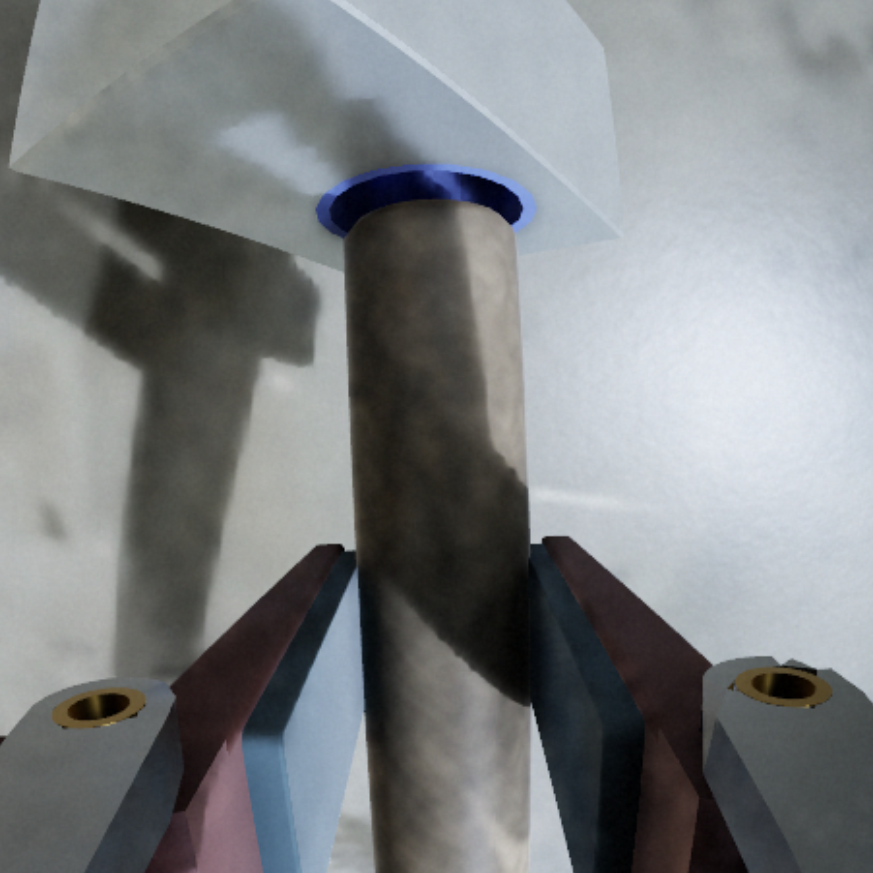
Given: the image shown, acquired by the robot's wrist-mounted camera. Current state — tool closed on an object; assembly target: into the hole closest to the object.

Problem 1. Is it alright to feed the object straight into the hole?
Not yet. Shift the object 4.8 mm nearer to the camera. Then guide it straight in.
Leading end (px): [429, 228]
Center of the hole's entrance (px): [426, 212]
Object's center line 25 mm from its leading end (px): [437, 400]
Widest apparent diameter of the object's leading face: 167 px
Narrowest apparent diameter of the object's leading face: 60 px
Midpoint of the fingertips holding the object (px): [445, 614]
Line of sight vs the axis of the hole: 66°
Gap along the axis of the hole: 0.4 mm
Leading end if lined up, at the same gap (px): [426, 214]
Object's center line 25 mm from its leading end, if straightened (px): [433, 399]
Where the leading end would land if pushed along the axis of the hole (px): [429, 226]
